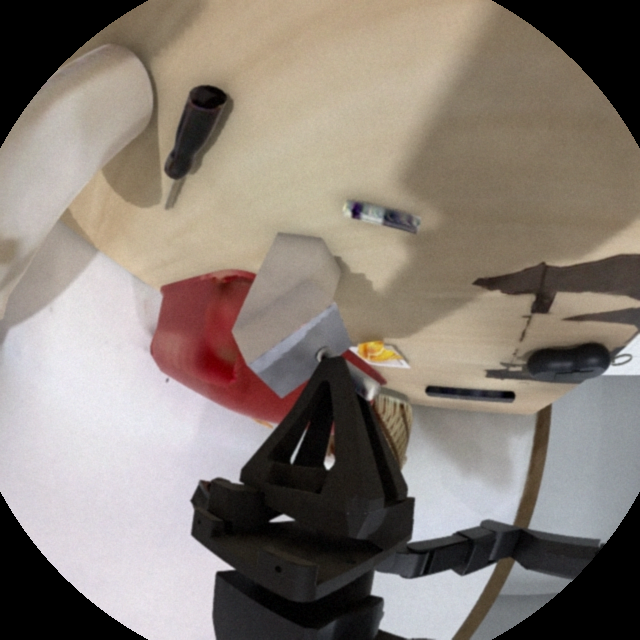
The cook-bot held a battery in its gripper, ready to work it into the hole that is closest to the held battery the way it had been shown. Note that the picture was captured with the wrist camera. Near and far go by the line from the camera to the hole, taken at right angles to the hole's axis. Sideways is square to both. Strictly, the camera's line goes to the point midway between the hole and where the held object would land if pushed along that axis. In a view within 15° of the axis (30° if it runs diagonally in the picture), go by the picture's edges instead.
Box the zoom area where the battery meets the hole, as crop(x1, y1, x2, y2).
crop(270, 310, 370, 410)
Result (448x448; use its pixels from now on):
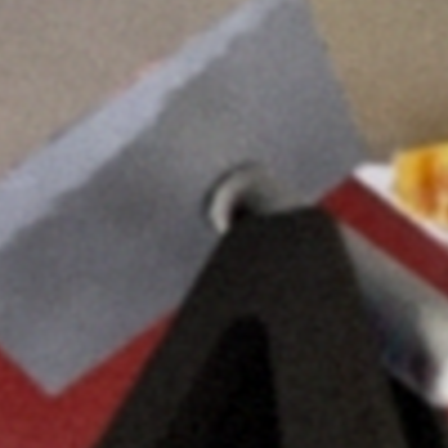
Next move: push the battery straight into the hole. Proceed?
Not yet. Swing the battery's tail end 7.6° left and 6.6° away from the camera, pivoting on its leading end. Then push it straight in.
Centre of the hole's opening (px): [236, 197]
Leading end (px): [238, 196]
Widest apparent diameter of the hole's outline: 85 px
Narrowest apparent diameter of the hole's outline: 53 px
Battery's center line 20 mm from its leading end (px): [330, 267]
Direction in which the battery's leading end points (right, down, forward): [-0.55, -0.34, 0.76]
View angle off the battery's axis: 45.3°
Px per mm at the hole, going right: 7.4
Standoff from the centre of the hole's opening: 0 mm
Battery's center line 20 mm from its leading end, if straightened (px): [322, 290]
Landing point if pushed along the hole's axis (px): [236, 194]
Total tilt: 10.0°
